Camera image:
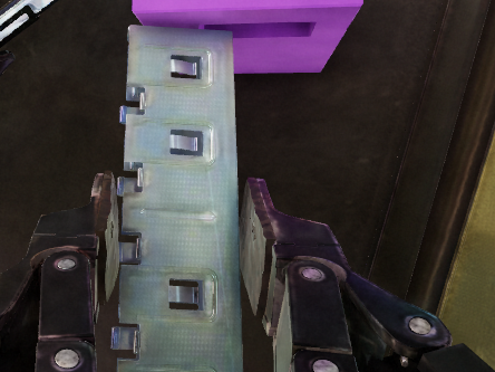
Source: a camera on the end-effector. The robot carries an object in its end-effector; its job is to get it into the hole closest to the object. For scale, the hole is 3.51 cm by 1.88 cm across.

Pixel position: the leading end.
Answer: (178, 34)
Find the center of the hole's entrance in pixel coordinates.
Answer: (255, 30)
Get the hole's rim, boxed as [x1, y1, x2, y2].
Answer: [197, 21, 316, 39]
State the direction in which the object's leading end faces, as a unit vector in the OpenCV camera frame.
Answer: [0.04, -0.95, 0.32]
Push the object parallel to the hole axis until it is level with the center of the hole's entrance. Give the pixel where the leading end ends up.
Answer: (178, 28)
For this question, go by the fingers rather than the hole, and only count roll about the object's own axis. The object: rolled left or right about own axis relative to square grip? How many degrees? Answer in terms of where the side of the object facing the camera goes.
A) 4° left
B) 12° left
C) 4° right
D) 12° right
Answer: C
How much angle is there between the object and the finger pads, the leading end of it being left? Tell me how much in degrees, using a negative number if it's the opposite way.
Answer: -1
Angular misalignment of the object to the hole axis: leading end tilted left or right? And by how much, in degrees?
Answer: 0°
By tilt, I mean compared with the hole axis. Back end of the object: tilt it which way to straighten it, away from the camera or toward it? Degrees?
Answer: Away from the camera, 12°
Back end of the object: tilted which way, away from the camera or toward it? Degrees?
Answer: Toward the camera, 12°
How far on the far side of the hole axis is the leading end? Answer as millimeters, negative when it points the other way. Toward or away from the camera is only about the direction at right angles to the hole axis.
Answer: -3.6
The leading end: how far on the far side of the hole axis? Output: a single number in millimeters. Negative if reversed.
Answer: -3.6
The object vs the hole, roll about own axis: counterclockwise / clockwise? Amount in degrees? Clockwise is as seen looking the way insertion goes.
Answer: Clockwise, 14°
